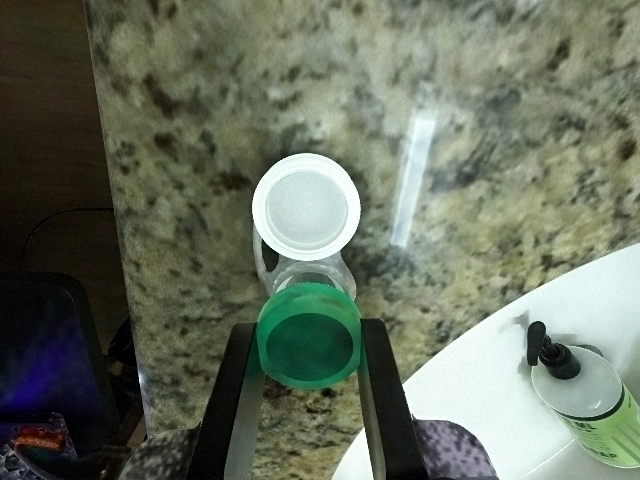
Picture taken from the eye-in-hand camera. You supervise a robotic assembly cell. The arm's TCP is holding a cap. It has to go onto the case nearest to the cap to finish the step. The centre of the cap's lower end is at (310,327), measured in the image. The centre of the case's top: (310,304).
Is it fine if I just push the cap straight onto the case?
Yes. It's lined up and straight, so slide it straight on.
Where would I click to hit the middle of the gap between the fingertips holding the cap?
(310,346)
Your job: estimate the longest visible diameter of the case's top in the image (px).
81 px
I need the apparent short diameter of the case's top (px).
67 px
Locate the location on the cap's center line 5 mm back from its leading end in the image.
(309,338)
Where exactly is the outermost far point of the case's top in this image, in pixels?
(309,337)
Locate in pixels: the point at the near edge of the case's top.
(311,268)
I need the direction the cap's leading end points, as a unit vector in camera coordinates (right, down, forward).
[-0.03, -0.38, 0.92]
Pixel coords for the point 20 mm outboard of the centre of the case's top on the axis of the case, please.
(309,347)
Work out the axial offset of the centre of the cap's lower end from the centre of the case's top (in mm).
11.5 mm
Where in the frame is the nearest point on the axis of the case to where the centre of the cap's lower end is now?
(309,327)
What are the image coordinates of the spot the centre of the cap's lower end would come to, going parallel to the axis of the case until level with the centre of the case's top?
(310,304)
